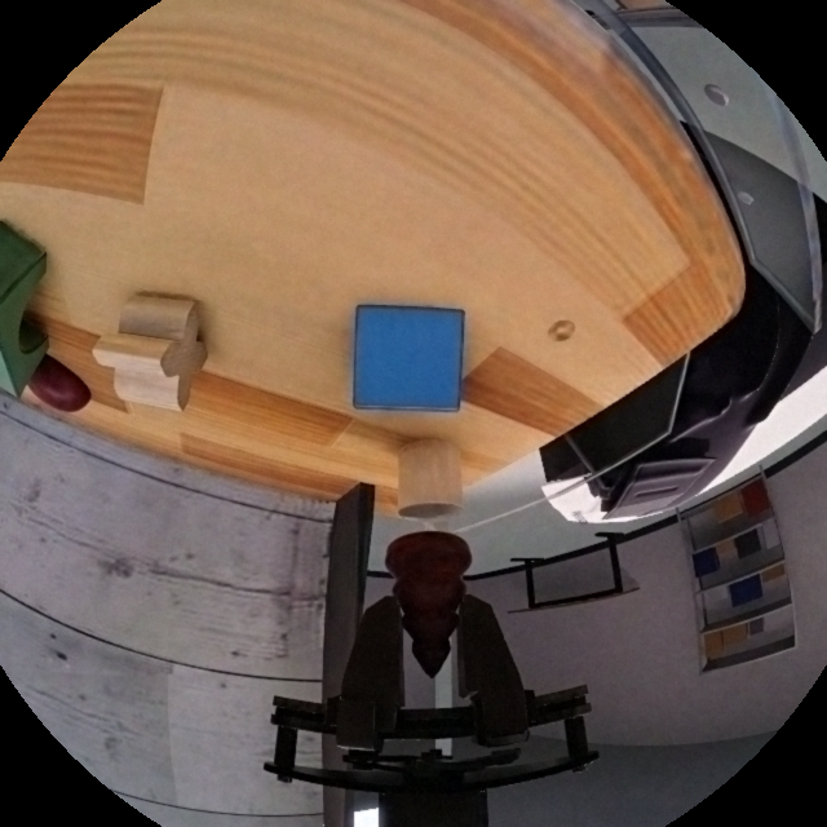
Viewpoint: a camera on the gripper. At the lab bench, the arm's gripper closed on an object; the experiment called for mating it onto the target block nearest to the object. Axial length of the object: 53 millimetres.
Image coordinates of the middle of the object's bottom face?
[427, 544]
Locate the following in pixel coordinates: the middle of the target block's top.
[431, 514]
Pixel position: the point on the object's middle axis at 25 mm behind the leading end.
[429, 605]
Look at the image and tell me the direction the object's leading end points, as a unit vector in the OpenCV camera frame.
[-0.01, -0.69, 0.73]
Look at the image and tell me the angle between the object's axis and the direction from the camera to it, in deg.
66
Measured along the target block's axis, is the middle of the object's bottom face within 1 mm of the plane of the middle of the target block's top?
no
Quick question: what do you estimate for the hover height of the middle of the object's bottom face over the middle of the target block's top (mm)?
14.9
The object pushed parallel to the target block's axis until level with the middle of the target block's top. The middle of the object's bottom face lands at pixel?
[427, 509]
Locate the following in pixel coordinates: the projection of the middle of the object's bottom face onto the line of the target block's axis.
[432, 547]
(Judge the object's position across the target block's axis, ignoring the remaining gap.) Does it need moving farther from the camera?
Yes.
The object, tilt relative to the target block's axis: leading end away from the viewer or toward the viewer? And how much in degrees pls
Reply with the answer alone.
13° away
